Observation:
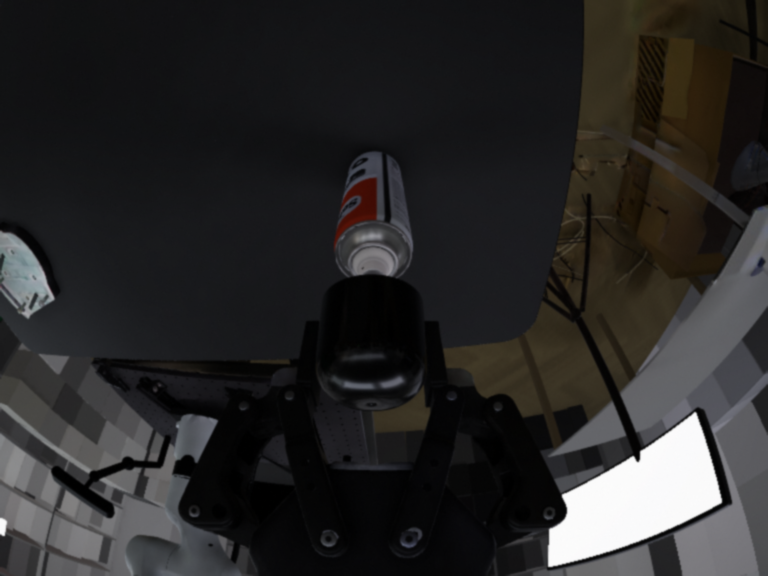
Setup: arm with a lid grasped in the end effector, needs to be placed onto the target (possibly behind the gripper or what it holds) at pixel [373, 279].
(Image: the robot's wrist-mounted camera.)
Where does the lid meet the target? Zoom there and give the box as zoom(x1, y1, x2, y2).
zoom(270, 200, 480, 410)
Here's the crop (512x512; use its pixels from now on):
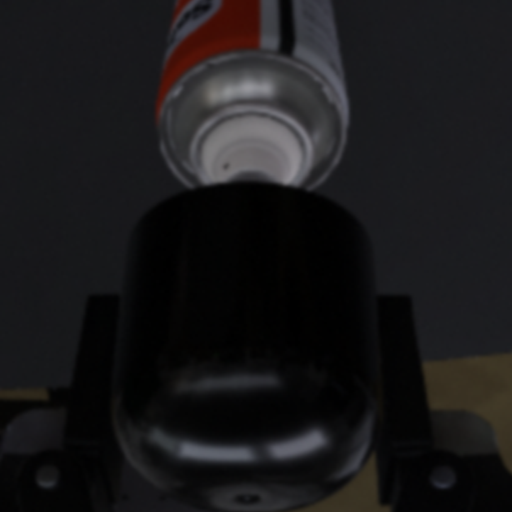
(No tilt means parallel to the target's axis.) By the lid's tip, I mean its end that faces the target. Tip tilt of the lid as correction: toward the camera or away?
As correction, the tip should be tilted 11° away from the camera.
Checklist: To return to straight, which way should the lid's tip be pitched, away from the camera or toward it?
The tip should be pitched 11° away from the camera.
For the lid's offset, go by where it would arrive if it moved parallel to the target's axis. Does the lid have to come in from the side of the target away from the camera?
No
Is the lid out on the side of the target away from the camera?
No
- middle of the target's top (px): [251, 194]
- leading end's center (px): [249, 261]
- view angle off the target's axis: 39°
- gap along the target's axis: 27.1 mm
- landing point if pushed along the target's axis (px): [250, 181]
